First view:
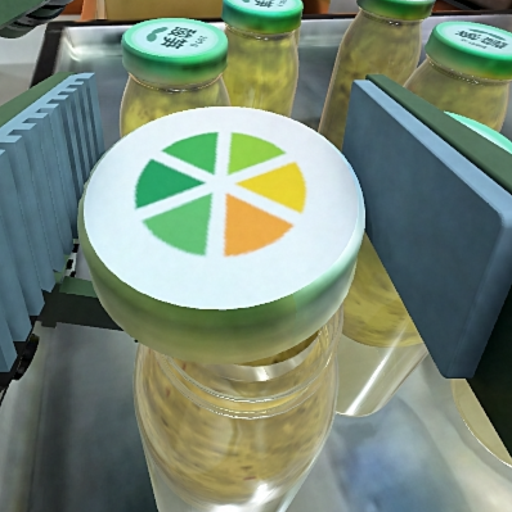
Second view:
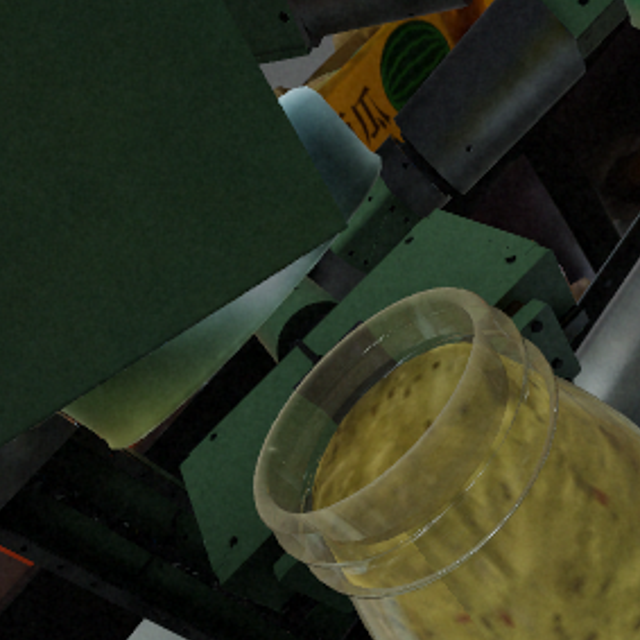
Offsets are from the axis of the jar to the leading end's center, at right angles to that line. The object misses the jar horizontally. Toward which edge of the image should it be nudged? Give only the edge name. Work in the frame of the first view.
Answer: right
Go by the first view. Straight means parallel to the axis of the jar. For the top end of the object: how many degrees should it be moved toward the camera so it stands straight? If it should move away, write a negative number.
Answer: -3°
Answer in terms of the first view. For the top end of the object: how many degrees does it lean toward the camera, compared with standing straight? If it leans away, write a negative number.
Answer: +3°
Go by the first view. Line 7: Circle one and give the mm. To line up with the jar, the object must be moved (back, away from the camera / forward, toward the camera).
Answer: Back, away from the camera, 2.1 mm
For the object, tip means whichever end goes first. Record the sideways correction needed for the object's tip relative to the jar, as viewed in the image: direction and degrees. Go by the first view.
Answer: Left, 4°
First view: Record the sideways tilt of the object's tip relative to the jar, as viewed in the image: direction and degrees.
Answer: Right, 4°
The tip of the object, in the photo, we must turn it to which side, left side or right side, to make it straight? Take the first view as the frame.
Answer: left
